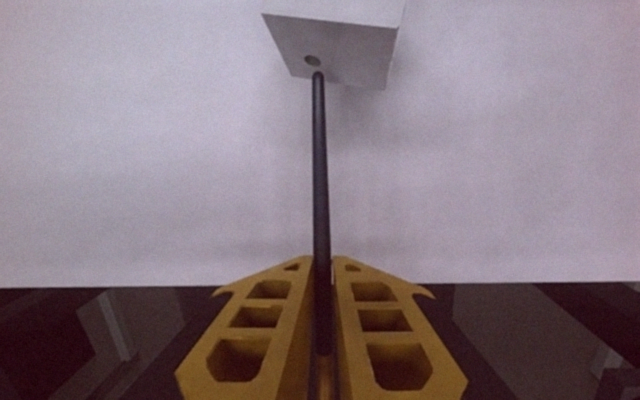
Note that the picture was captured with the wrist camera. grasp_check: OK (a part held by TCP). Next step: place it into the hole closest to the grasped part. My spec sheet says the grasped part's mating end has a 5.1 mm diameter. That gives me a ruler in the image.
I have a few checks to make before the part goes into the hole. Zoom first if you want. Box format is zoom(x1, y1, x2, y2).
zoom(250, 30, 350, 130)
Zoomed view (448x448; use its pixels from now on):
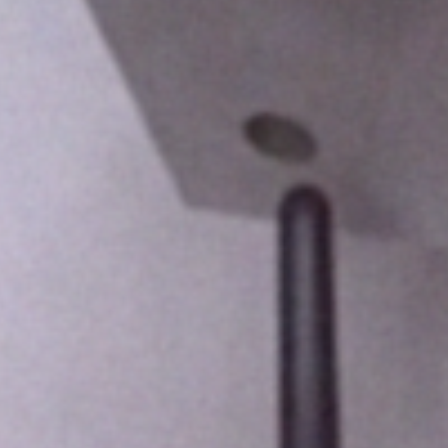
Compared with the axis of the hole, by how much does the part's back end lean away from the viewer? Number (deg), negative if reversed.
5
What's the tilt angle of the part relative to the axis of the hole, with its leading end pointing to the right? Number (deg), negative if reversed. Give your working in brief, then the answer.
Leading end at (303, 186)
10 mm back along its center line: (306, 316)
If it were straight, that would be at (273, 306)
The difference has a component of 35.1 px to the right
At about 12.43 px/mm, that's 35.1 / 12.43 = 2.8 mm
Its back end leans asin(2.8 / 10) = 16° that way, so its leading end points to the left
Final answer: -16
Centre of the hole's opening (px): (280, 139)
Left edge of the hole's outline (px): (242, 126)
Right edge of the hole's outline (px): (317, 152)
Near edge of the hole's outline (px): (285, 116)
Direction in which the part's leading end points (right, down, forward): [-0.03, -0.99, -0.11]
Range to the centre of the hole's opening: 9.8 cm
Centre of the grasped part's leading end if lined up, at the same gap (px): (270, 177)
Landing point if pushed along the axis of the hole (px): (313, 148)
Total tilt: 17 deg
